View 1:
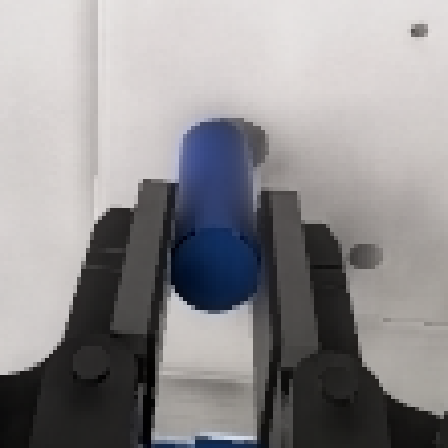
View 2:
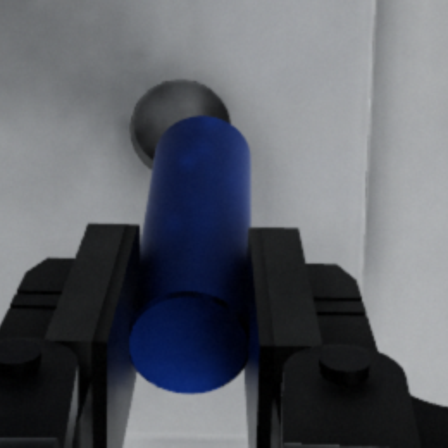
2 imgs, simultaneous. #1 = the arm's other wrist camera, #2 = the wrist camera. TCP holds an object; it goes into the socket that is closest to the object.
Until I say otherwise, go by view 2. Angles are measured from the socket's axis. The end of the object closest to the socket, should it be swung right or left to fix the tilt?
It should be swung left.
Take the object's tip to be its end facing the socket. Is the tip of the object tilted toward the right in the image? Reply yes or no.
yes
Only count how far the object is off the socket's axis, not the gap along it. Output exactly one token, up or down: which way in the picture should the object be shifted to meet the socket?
up
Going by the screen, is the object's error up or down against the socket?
The error is down on the screen.
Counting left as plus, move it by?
4.0 mm
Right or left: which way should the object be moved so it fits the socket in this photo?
left
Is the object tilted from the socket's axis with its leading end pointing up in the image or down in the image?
up
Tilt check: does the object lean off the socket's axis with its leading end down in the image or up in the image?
up
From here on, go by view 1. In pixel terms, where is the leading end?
[214, 152]
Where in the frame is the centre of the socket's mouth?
[231, 146]
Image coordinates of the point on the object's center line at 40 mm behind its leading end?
[214, 243]
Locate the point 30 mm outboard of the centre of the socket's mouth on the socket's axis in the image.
[227, 244]
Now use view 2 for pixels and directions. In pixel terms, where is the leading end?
[202, 157]
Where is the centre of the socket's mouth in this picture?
[180, 129]
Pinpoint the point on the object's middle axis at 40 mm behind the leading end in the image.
[191, 303]
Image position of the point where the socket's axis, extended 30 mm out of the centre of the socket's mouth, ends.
[174, 164]
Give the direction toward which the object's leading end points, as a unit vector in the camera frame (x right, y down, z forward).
[0.01, -0.39, 0.92]
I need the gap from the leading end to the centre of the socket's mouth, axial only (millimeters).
6.4 mm
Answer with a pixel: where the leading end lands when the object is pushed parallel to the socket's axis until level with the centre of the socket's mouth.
[203, 150]
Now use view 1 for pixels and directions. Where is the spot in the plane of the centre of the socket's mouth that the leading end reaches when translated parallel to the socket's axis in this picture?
[216, 133]
